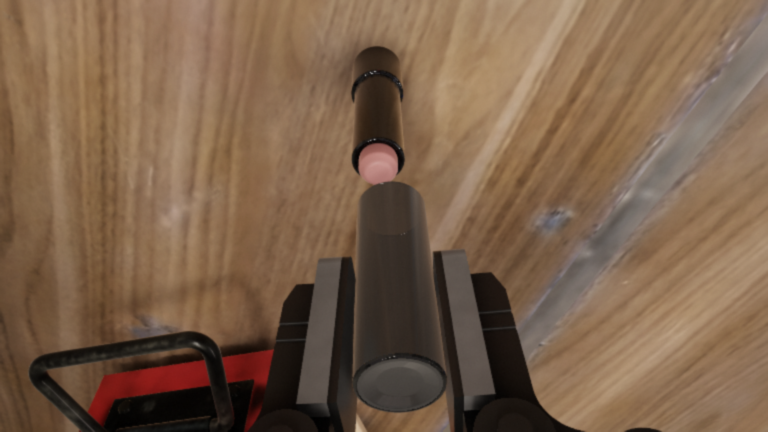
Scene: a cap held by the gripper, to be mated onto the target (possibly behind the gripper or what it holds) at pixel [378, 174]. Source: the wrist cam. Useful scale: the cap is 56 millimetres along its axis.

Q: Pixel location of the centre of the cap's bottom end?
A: (390, 209)
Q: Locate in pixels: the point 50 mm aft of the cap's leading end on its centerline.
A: (398, 359)
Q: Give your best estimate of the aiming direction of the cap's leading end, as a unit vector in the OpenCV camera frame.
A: [-0.02, -0.60, 0.80]
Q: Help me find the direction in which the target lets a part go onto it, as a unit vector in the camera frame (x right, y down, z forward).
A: [-0.02, -0.65, 0.76]
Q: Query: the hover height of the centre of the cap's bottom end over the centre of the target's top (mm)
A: 13.5 mm
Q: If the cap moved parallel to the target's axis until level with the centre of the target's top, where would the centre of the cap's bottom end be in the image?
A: (389, 179)
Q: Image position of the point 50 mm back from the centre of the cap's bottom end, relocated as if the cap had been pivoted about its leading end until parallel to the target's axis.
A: (397, 368)
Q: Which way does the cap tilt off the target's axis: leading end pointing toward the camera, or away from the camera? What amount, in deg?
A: Away, 4 degrees
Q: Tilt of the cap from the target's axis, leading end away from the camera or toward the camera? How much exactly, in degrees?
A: Away, 4 degrees
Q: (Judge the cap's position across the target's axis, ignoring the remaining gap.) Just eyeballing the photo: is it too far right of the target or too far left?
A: It's too far right.
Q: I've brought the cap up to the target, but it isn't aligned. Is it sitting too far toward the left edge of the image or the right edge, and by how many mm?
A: The right edge, 3.2 mm
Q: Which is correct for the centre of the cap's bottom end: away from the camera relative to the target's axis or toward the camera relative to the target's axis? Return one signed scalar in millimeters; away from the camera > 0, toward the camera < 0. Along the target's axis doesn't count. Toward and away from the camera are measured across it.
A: +2.1
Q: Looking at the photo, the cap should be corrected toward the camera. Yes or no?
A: Yes
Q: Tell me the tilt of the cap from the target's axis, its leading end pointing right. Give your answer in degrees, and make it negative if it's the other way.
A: 0
